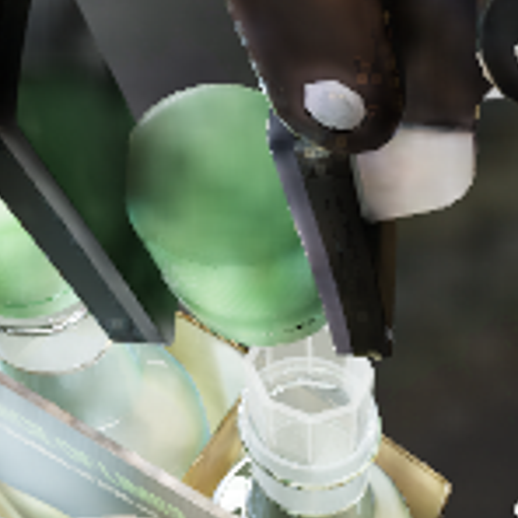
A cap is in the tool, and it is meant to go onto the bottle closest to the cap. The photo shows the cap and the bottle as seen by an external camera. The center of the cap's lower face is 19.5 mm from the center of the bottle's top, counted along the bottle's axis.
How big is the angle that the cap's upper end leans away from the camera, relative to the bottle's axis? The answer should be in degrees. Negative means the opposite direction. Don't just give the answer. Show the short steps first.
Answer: Lower end at [265, 265]
10 mm back along its center line: [245, 219]
If it were straight, that would be at [260, 211]
The difference has a component of 8.5 px towards the camera
At about 6.25 px/mm, that's 8.5 / 6.25 = 1.4 mm
Its upper end leans asin(1.4 / 10) = 8° that way, so its lower end points away from the camera
=> -8

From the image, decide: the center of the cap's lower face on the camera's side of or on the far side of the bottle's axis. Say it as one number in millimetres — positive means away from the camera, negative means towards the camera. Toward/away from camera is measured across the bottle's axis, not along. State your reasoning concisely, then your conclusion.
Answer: Lower end at [265, 265], bottle at [309, 368]
Gap along the axis ≈ 19.5 mm
Pushed straight on, it lands at [273, 350]
Its miss has a component of 16.0 px away from the camera
Scale that way ≈ 5.22 px/mm
Offset = 16.0 / 5.22 = 3.1 mm
=> 3.1

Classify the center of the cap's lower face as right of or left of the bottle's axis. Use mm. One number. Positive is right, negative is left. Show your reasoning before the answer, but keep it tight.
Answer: Lower end at [265, 265], bottle at [309, 368]
Gap along the axis ≈ 19.5 mm
Pushed straight on, it lands at [273, 350]
Its miss has a component of 35.6 px left
Scale that way ≈ 6.36 px/mm
Offset = 35.6 / 6.36 = 5.6 mm
=> -5.6

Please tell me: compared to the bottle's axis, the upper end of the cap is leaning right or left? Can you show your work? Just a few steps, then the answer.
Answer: Lower end at [265, 265]
10 mm back along its center line: [245, 219]
If it were straight, that would be at [260, 211]
The difference has a component of 16.1 px left
At about 8.18 px/mm, that's 16.1 / 8.18 = 2.0 mm
Its upper end leans asin(2.0 / 10) = 12° that way, so its lower end points right
=> Left

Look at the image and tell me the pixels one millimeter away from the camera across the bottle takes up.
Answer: 5.2

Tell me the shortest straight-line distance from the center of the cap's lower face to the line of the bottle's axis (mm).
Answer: 6.4 mm
